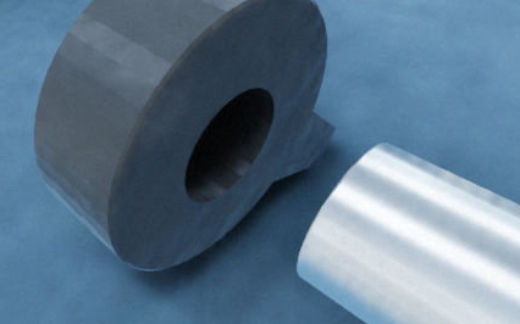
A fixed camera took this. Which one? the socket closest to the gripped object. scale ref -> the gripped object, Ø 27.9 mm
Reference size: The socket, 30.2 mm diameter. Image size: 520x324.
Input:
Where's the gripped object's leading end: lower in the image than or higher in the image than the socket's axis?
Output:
higher

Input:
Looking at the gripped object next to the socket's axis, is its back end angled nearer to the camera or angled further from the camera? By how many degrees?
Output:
nearer, 1 degree

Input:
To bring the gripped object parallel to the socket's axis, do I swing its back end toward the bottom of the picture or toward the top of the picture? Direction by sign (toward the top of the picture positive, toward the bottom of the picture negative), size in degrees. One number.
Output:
-2

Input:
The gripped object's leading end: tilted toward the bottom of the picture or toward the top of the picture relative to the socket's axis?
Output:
down

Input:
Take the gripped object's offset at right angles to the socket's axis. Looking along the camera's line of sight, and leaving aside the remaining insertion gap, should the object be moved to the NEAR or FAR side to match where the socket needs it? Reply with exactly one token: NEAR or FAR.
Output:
FAR

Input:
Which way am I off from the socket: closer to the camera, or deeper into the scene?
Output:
Closer to the camera.
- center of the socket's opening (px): [231, 147]
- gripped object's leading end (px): [344, 212]
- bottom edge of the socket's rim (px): [195, 201]
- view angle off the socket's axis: 64 degrees
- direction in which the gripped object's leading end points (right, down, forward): [-0.67, -0.48, 0.56]
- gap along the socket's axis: 30.9 mm
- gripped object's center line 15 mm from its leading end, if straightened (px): [425, 264]
